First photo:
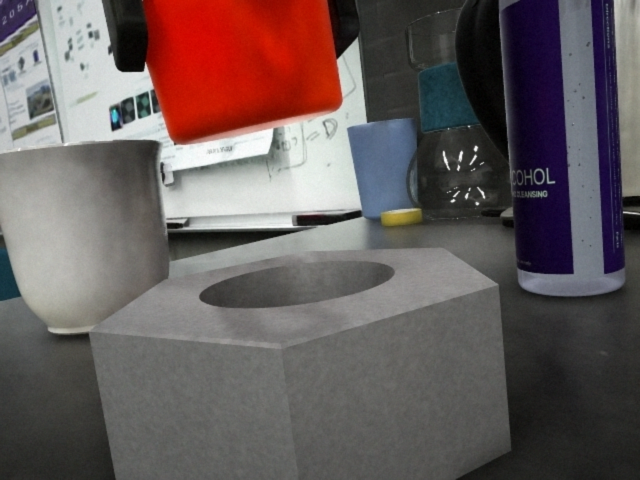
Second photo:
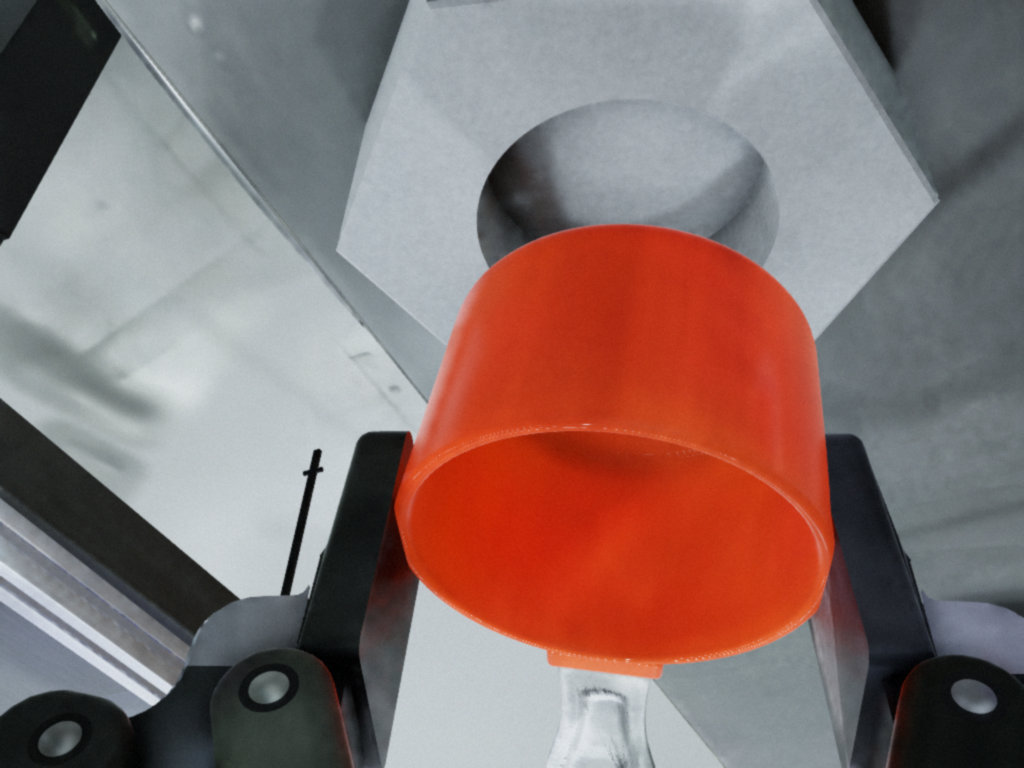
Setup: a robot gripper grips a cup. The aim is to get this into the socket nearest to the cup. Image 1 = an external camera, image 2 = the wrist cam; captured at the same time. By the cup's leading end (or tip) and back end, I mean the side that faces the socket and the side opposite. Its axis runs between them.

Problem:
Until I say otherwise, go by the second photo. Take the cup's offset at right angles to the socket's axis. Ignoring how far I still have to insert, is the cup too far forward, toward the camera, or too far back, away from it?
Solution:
It's too far forward.
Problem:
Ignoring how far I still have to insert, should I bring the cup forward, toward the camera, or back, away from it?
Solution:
I should bring it back.
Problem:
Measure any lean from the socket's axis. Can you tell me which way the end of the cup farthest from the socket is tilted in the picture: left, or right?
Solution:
Left
